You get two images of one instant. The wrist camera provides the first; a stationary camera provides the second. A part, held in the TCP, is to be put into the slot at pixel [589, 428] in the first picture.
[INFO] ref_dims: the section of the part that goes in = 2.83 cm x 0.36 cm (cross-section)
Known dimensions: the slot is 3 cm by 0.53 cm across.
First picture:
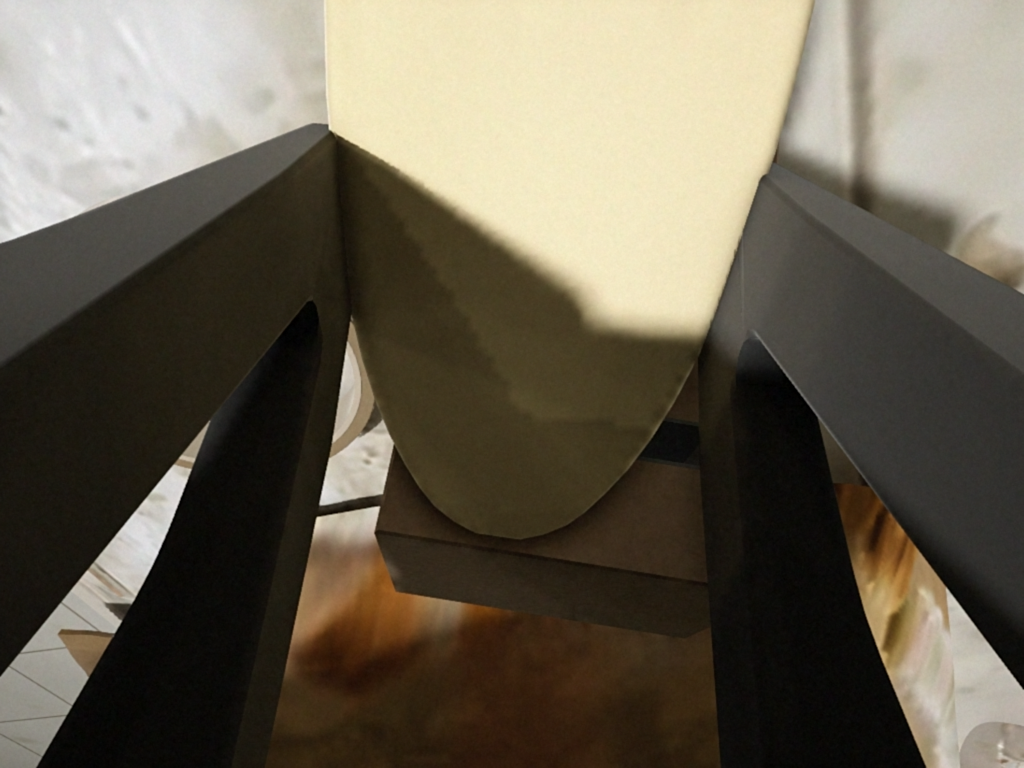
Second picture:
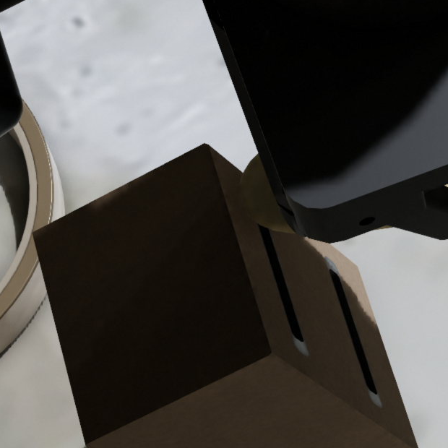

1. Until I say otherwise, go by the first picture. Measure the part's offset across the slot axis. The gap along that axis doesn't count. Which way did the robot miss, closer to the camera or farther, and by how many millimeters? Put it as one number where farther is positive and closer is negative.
-16.7 mm
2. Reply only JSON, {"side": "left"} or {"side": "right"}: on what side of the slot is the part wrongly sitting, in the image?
{"side": "left"}
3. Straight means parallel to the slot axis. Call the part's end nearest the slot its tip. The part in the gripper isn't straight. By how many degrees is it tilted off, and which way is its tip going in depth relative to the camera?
20°, tip toward the camera
